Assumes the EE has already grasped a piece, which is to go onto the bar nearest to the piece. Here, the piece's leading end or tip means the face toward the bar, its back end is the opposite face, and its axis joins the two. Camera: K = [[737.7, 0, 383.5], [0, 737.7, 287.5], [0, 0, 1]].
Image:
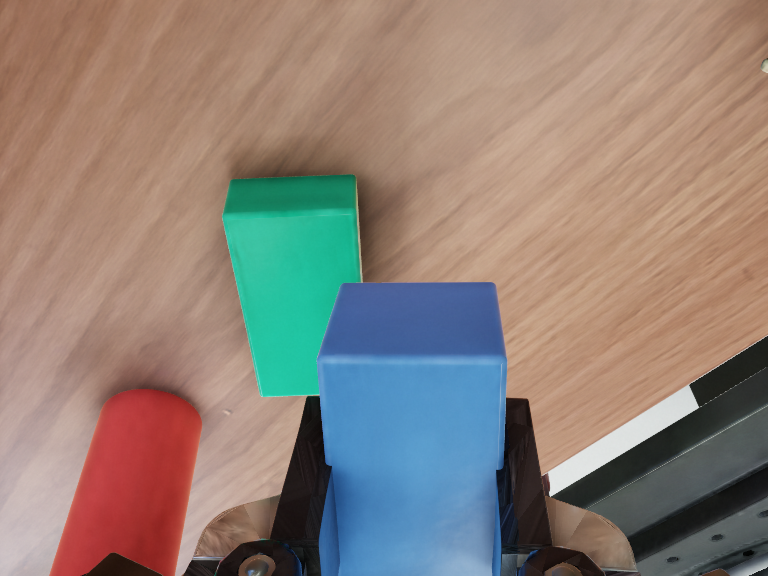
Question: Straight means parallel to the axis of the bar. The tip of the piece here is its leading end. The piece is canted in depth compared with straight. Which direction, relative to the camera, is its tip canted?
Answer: Away from the camera
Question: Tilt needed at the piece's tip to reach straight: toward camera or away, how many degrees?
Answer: Toward, 17.5°
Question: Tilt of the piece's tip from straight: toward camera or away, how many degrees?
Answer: Away, 17.5°
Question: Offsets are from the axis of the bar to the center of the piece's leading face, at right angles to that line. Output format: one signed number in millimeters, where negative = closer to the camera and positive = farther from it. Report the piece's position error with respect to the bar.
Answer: -3
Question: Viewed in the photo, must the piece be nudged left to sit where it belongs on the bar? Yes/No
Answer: Yes
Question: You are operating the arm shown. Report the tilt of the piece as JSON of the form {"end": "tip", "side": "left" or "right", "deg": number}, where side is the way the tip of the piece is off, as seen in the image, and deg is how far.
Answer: {"end": "tip", "side": "right", "deg": 6.4}
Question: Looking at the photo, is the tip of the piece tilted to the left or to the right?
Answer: To the right.
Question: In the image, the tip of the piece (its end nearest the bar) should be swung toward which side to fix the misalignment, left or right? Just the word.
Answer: left
